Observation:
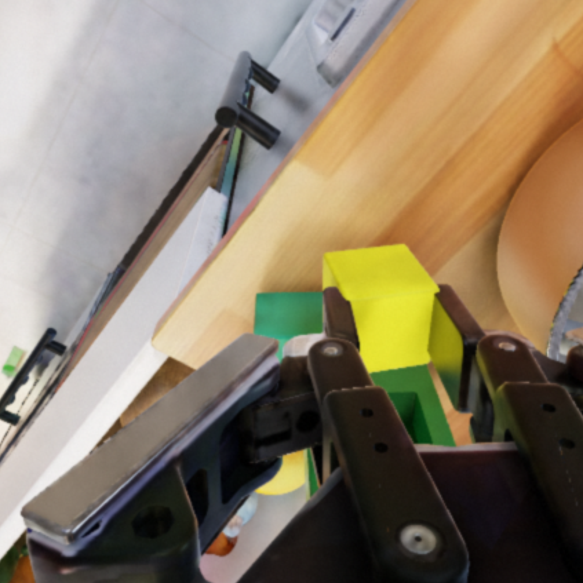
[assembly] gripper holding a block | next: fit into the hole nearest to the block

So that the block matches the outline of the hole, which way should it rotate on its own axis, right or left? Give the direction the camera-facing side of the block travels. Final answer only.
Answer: left
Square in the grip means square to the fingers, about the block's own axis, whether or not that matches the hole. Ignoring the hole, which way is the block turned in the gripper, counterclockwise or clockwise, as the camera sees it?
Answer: It's turned counterclockwise in the gripper.
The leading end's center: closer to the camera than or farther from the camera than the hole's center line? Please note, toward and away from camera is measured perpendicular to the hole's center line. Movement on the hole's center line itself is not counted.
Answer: closer
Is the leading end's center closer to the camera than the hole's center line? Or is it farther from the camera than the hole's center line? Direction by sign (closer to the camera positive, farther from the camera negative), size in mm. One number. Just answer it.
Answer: 6
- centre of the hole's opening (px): x=386, y=421
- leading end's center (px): x=373, y=342
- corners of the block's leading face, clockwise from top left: x=321, y=322, x=398, y=311, x=431, y=364, x=343, y=378
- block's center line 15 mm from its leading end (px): x=375, y=306
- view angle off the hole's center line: 44°
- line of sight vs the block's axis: 51°
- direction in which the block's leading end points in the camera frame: [0.00, 0.88, 0.47]
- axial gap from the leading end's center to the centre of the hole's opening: 42 mm
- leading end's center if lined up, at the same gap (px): x=397, y=333
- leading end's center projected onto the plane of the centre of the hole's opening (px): x=365, y=430
